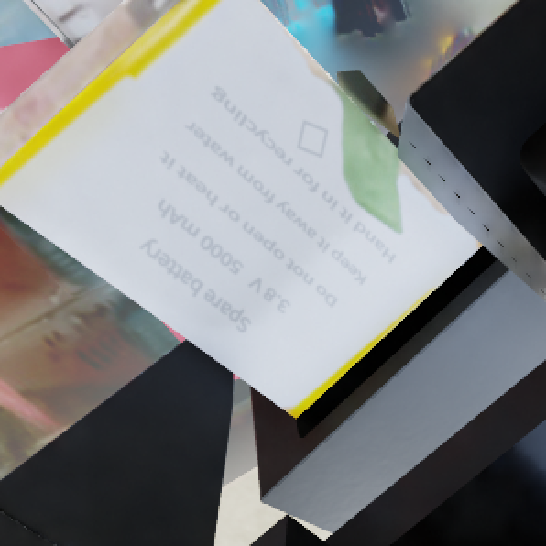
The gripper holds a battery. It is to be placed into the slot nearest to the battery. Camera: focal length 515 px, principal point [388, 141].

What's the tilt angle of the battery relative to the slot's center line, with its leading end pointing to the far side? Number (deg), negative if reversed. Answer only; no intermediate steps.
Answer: -7

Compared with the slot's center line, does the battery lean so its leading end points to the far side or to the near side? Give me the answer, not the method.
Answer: near side

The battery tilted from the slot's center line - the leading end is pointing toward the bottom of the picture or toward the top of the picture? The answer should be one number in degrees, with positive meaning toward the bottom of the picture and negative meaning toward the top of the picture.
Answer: +3

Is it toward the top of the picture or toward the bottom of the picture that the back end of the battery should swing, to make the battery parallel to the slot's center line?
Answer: down

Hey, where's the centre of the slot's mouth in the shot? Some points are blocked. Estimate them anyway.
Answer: [395, 335]

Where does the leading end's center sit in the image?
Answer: [389, 329]

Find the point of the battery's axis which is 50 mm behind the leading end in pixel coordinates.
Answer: [233, 191]

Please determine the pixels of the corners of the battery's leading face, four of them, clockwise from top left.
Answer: [298, 404], [477, 242], [484, 250], [299, 418]

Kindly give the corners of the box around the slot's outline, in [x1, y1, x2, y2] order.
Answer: [294, 234, 503, 441]

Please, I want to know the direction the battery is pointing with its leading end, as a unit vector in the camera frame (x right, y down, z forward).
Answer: [0.64, 0.69, 0.35]

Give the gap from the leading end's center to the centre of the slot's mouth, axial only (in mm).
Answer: 3.0 mm

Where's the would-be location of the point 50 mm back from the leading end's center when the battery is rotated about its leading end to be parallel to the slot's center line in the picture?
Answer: [231, 206]

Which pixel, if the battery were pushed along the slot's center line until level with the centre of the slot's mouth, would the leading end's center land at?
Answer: [396, 335]
